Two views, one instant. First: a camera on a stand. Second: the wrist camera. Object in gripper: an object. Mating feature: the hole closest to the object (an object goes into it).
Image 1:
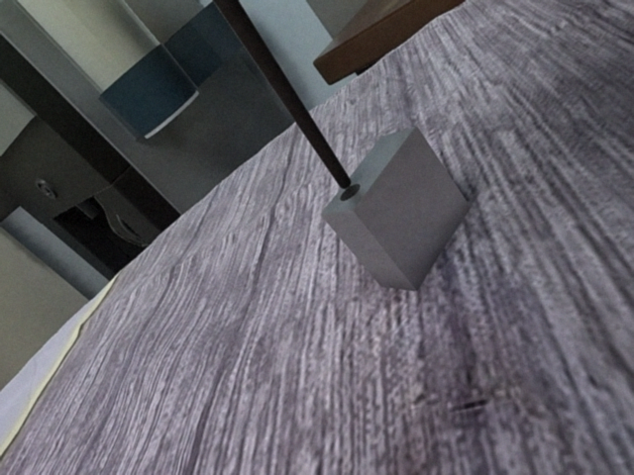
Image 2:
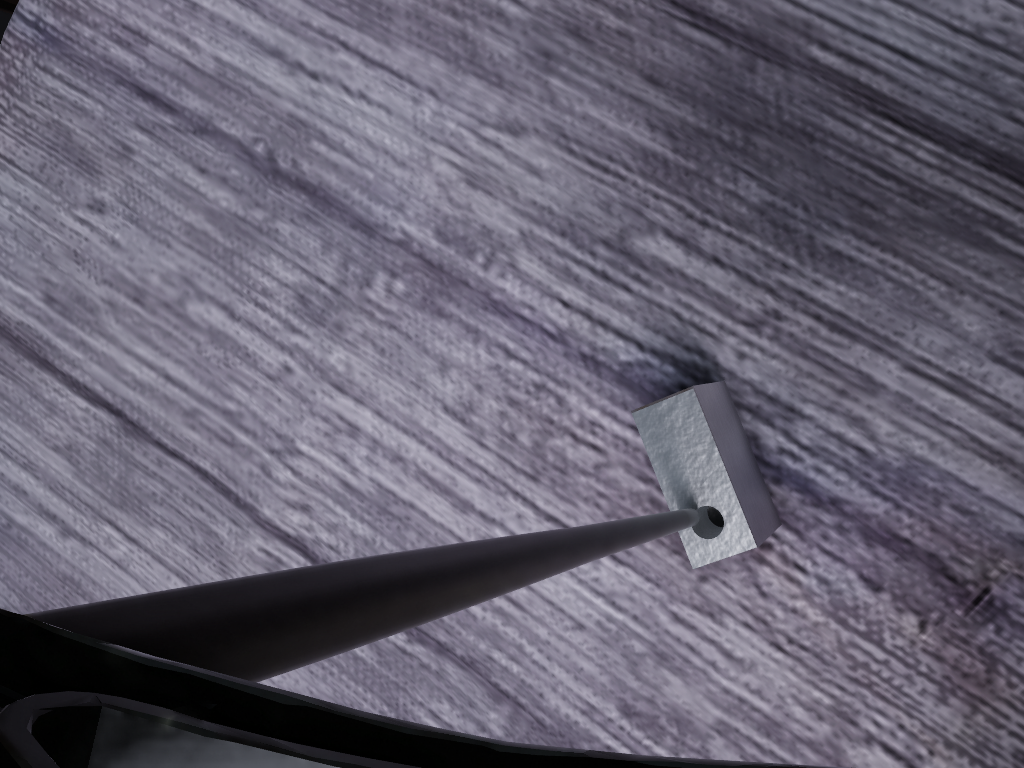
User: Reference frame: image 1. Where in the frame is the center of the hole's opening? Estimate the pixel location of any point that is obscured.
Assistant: (350, 192)
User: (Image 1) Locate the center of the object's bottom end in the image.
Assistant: (347, 186)
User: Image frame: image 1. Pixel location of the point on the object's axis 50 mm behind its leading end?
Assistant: (244, 29)
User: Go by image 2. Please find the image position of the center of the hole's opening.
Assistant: (707, 522)
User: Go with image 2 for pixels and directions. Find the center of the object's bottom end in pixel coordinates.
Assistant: (691, 517)
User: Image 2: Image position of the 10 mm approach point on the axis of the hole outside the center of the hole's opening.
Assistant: (696, 529)
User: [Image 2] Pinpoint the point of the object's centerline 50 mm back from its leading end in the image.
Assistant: (624, 534)
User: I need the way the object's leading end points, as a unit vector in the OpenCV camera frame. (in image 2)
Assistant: [0.37, 0.05, 0.93]
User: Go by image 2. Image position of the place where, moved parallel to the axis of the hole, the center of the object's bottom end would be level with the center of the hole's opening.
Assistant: (692, 516)
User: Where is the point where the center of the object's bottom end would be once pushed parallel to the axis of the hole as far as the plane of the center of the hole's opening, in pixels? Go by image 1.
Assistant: (348, 188)
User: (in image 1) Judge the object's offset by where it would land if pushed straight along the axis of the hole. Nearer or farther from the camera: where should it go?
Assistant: nearer
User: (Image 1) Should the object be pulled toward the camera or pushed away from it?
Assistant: pulled
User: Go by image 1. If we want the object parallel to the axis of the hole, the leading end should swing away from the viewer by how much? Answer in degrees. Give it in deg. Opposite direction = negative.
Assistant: 1
